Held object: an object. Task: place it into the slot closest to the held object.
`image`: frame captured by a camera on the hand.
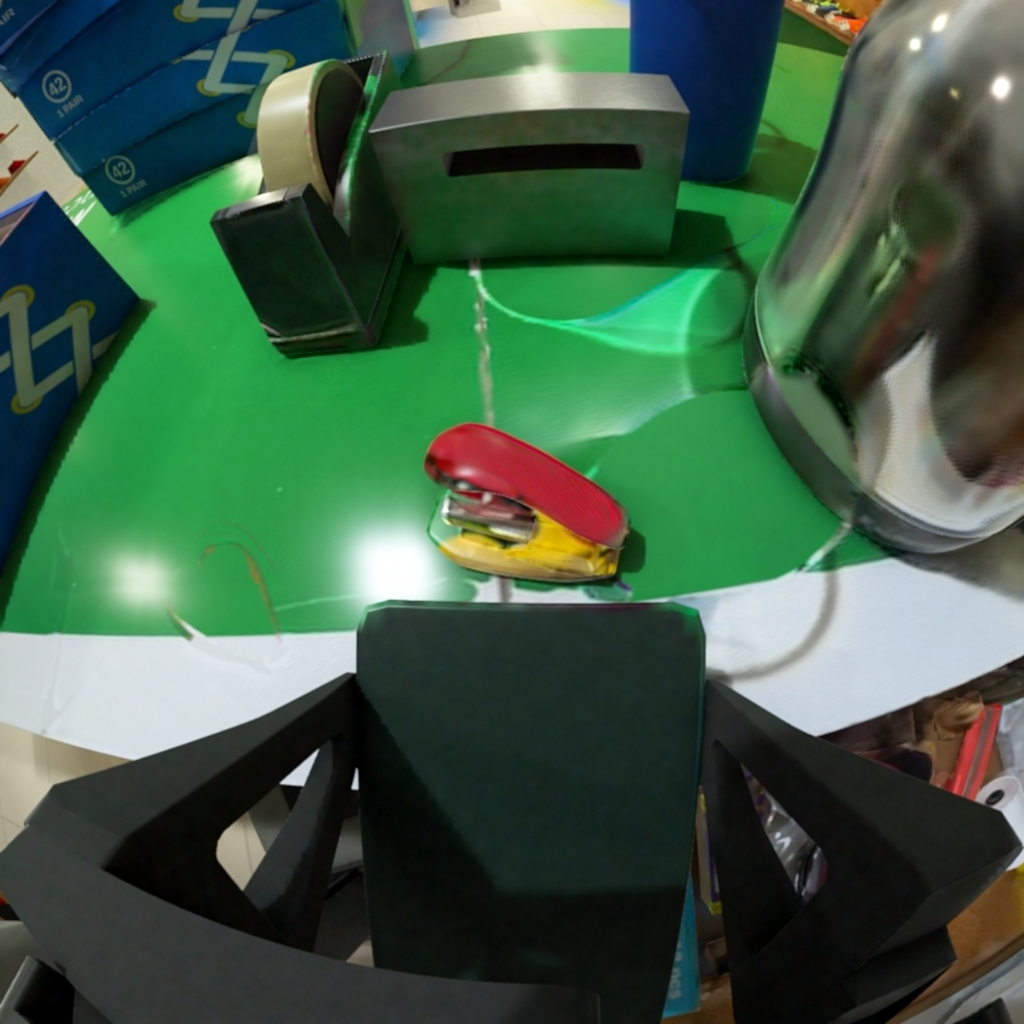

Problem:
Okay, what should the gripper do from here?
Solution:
Tilt the object's back end 9° towards the camera, pivoting on its leading end. Twist it 3° counterclockwise, as seen from its back end. Move the object 2.9 mm right. Then push it straight in.
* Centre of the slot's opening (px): (543, 157)
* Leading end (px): (530, 602)
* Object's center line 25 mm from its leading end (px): (528, 711)
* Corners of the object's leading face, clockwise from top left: (368, 597), (694, 600), (683, 601), (380, 598)
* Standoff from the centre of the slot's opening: 177.5 mm
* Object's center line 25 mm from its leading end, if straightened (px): (527, 714)
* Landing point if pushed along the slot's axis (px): (536, 157)
